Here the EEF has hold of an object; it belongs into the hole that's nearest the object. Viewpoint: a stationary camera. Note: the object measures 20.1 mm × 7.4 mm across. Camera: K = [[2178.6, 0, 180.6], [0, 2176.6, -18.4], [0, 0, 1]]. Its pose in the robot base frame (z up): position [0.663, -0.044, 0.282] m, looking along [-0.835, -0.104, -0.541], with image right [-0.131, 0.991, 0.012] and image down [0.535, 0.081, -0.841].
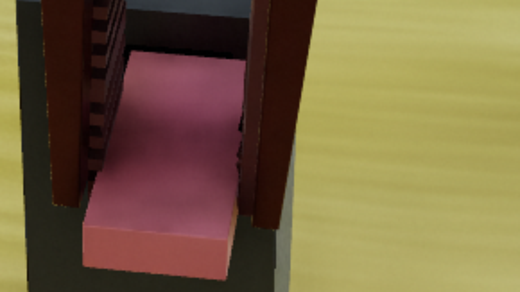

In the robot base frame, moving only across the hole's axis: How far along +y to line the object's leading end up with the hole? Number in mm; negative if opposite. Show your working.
Move right ≈ -6.0 mm, along [0.00, 0.98, -0.18]
Move farther from the camera ≈ 2.7 mm, along [0.00, -0.18, -0.98]
y: -6.0 × 0.98 + 2.7 × -0.18 = -6.4 mm
So: -6.4
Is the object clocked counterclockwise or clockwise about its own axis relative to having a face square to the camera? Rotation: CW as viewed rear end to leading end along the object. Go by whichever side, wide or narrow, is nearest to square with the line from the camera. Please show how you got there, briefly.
Across its leading end, its midline runs from [130, 69] to [259, 81]
Square to the camera, that would run from [131, 60] to [257, 89]
So it's rolled about 9° counterclockwise
So: counterclockwise
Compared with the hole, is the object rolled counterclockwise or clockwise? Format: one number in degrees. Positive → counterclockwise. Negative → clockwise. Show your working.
Across its leading end, its midline runs from [130, 69] to [259, 81]
Matched to the hole, that would run from [130, 70] to [259, 80]
So it's rolled about 1° clockwise
So: -1
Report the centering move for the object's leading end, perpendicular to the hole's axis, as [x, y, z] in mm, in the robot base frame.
[0.0, -6.4, -1.6]
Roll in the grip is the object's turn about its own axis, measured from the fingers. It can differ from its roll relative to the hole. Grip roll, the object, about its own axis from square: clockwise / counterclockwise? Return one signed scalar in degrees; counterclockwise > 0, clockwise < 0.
2
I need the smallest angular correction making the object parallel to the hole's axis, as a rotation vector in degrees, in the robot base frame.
[0, 2, 0]
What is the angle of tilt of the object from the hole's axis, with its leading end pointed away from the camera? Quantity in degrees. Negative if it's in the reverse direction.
2
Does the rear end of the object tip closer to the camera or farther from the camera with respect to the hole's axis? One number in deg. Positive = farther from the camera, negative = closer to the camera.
-2
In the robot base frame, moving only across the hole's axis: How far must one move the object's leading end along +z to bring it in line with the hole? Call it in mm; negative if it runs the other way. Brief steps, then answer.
Move right ≈ -6.0 mm, along [0.00, 0.98, -0.18]
Move farther from the camera ≈ 2.7 mm, along [0.00, -0.18, -0.98]
z: -6.0 × -0.18 + 2.7 × -0.98 = -1.6 mm
So: -1.6
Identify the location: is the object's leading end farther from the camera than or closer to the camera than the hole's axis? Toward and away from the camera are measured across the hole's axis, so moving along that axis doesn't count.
closer
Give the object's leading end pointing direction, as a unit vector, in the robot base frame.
[-1.00, 0.00, -0.03]
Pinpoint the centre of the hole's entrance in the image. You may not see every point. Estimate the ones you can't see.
[154, 77]
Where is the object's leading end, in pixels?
[194, 75]
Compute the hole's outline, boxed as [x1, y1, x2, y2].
[76, 40, 233, 115]
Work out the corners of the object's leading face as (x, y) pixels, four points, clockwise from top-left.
[130, 49], [260, 60], [258, 100], [130, 89]
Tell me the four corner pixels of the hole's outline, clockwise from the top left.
[76, 40], [233, 52], [232, 115], [77, 102]
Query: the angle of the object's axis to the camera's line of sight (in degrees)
34
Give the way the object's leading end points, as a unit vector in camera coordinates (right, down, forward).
[0.13, -0.51, 0.85]
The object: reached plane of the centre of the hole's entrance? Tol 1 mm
yes
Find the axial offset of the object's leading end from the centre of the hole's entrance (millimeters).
0.6
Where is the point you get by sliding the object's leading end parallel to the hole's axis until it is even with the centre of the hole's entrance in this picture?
[195, 72]
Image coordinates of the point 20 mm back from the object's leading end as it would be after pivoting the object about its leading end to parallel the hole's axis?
[177, 152]
